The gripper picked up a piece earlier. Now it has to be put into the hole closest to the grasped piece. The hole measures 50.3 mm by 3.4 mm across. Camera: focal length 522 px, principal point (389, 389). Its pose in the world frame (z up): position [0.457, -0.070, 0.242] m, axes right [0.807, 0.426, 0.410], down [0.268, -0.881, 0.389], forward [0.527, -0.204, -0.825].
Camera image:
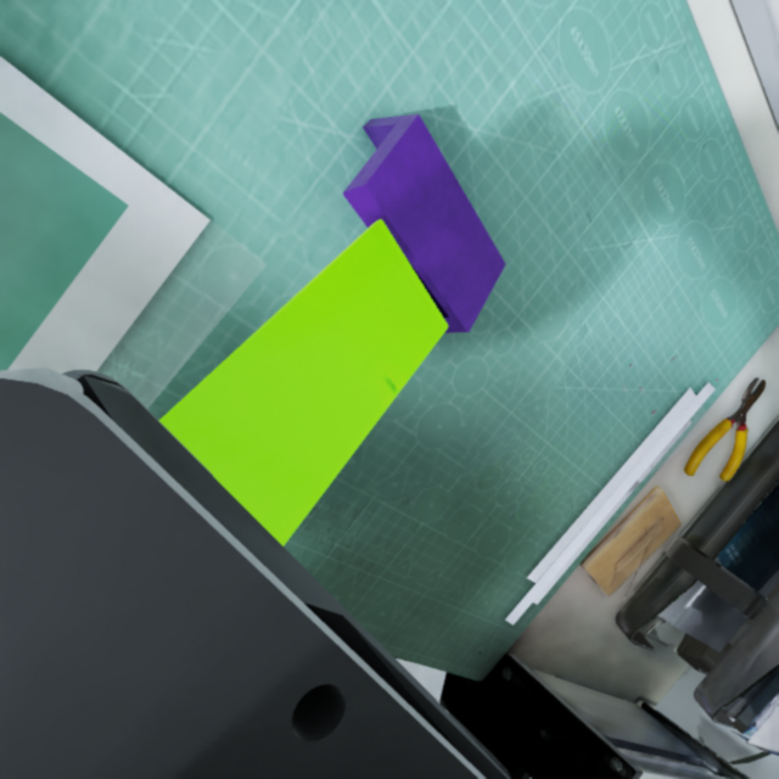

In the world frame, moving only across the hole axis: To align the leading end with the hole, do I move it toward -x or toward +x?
+x
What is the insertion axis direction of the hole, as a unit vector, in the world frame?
[0.37, 0.82, -0.44]
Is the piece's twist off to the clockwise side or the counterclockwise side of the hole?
counterclockwise
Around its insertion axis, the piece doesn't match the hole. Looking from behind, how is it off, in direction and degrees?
Counter-clockwise by 6°
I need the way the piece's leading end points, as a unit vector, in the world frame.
[0.53, 0.69, -0.50]
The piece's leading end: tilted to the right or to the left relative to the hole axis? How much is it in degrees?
Right, 7°
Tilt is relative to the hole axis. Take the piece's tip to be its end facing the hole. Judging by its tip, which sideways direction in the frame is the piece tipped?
Right
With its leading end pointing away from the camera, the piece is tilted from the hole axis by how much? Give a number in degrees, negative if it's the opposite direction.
10
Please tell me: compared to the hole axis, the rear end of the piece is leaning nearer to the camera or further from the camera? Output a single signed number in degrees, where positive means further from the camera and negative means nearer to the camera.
-10
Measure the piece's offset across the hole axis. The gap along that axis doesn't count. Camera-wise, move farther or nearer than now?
Farther
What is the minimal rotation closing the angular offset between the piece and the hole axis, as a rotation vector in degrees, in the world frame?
[6, 3, 10]
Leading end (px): (414, 275)
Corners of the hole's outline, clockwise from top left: (380, 230), (386, 229), (449, 317), (443, 317)
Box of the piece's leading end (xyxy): [377, 218, 449, 326]
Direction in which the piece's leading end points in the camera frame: [0.51, -0.66, 0.55]
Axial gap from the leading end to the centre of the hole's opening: 11.6 mm
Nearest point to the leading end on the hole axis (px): (404, 296)
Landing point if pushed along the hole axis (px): (428, 254)
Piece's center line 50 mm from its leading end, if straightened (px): (350, 377)
